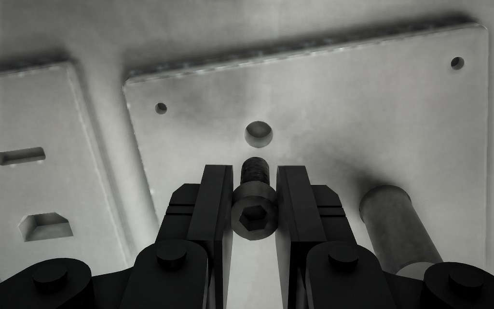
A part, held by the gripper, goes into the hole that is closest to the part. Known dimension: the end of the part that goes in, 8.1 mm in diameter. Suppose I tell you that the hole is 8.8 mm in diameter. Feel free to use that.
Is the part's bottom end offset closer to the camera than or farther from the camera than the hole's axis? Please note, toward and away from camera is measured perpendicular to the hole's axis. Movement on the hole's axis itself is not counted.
Farther
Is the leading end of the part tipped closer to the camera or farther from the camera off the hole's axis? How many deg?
1° closer
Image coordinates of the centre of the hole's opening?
[258, 134]
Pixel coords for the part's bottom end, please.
[255, 169]
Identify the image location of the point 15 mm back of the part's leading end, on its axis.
[254, 192]
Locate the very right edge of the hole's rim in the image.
[272, 135]
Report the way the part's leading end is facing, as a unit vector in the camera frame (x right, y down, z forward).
[0.02, -0.39, 0.92]
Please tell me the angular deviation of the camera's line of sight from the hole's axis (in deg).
20
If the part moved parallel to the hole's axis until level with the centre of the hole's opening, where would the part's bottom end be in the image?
[256, 151]
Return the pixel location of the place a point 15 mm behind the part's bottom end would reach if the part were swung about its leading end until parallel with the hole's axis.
[253, 192]
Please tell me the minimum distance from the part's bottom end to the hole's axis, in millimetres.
5.7
